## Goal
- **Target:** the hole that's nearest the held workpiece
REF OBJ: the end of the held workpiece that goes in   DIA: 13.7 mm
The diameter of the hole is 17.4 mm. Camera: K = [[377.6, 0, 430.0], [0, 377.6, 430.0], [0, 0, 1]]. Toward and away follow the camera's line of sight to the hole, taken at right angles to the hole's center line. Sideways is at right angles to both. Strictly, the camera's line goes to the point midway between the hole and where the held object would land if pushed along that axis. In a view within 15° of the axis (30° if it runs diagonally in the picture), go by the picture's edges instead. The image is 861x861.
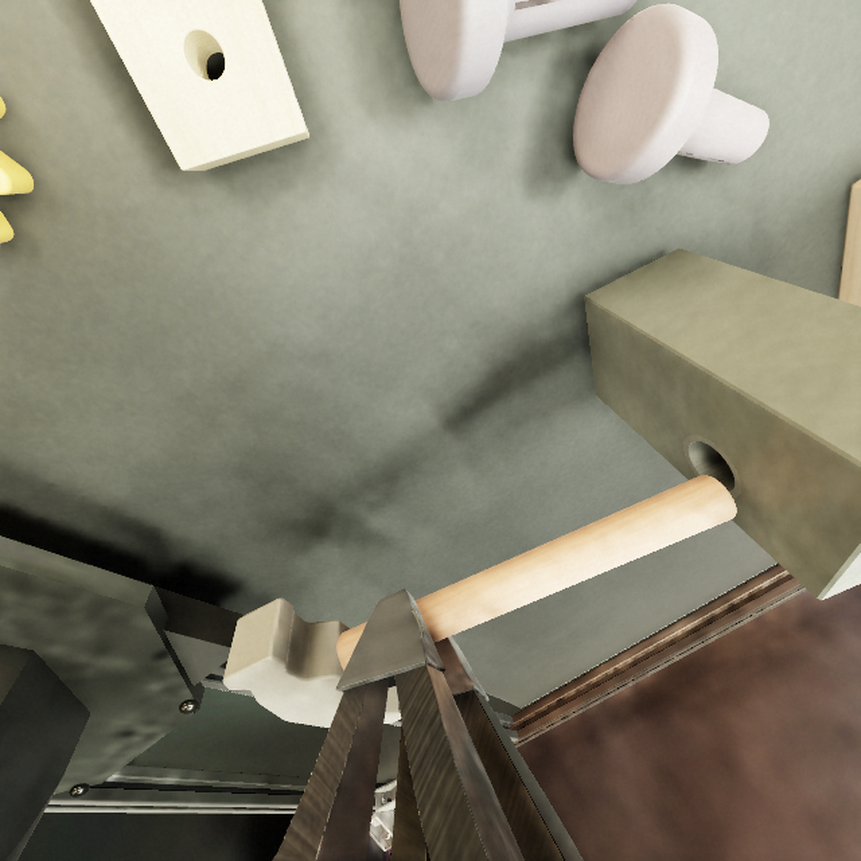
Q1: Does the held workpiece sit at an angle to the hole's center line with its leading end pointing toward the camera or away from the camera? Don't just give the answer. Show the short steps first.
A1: If it were straight, the held workpiece would be seen about 64° from end-on
It's seen about 69° from end-on
Its back end leans 69 - 64 = 5° away from the camera, so its leading end points toward the camera
=> toward

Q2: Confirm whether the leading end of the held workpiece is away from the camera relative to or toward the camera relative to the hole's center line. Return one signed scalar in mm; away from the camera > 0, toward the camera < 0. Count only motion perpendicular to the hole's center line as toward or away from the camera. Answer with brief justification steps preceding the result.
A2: Leading end at (721,494), hole at (710,466)
Gap along the axis ≈ 5.0 mm
Pushed straight in, it lands at (737,486)
Its miss has a component of 8.8 px toward the camera
Scale that way ≈ 1.79 px/mm
Offset = 8.8 / 1.79 = 4.9 mm
=> -4.9
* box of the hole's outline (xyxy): [688, 440, 734, 492]
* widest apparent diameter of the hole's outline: 63 px
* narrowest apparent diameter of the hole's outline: 29 px
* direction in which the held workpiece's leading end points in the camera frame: [0.88, -0.45, -0.15]
